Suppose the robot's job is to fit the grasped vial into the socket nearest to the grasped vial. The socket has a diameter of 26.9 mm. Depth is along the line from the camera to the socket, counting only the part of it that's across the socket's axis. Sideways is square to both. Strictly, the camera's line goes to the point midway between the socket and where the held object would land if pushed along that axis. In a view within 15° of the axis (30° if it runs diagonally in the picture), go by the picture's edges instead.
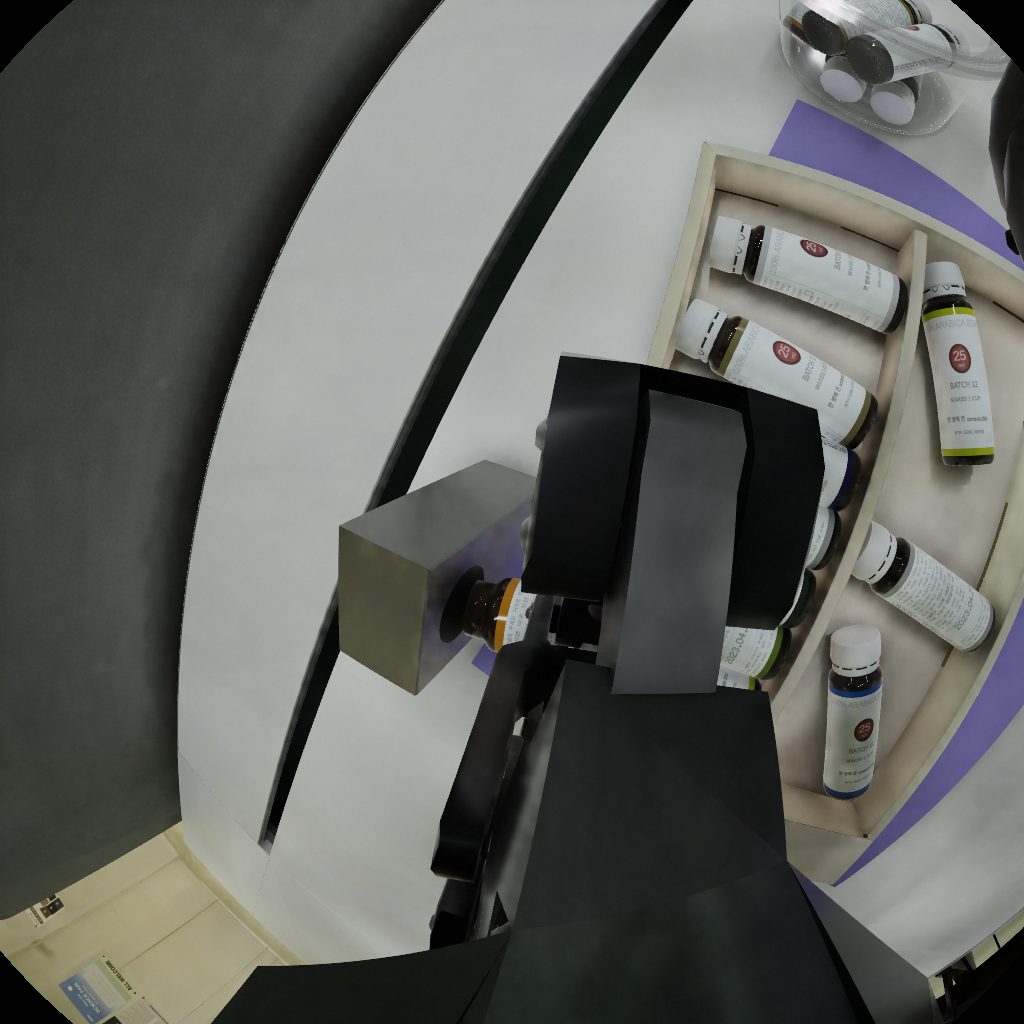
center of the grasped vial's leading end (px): [473, 607]
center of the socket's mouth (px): [462, 604]
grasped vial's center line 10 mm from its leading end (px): [503, 614]
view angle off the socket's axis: 70°
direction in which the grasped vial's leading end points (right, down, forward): [-0.96, -0.17, 0.22]
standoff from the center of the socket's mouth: 3 mm
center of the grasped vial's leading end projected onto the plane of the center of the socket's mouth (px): [465, 604]

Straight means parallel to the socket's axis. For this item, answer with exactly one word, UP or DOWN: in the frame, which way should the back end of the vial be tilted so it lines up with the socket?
DOWN

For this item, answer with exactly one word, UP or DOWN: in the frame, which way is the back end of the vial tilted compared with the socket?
UP

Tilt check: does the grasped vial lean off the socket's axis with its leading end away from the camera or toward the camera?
toward

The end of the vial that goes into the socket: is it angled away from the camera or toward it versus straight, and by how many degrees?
Toward the camera, 3°

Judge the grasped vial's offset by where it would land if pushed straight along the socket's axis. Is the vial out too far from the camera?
Yes

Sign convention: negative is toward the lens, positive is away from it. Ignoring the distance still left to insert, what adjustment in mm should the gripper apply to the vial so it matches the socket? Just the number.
-3

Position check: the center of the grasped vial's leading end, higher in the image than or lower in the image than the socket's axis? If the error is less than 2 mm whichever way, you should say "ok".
ok
